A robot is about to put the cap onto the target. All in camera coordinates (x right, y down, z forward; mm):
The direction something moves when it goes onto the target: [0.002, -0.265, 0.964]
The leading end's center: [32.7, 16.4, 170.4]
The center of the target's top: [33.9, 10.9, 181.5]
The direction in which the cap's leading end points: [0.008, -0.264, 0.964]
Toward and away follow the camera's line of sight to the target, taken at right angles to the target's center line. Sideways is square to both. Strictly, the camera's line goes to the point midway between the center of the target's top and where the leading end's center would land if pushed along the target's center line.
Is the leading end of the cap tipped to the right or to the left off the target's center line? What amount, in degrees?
0°

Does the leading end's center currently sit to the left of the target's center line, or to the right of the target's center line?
Left

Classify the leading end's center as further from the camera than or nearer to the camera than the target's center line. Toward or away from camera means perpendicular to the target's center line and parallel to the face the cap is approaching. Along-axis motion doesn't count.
Further

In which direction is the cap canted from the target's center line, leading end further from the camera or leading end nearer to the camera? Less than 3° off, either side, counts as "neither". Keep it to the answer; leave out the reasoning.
neither
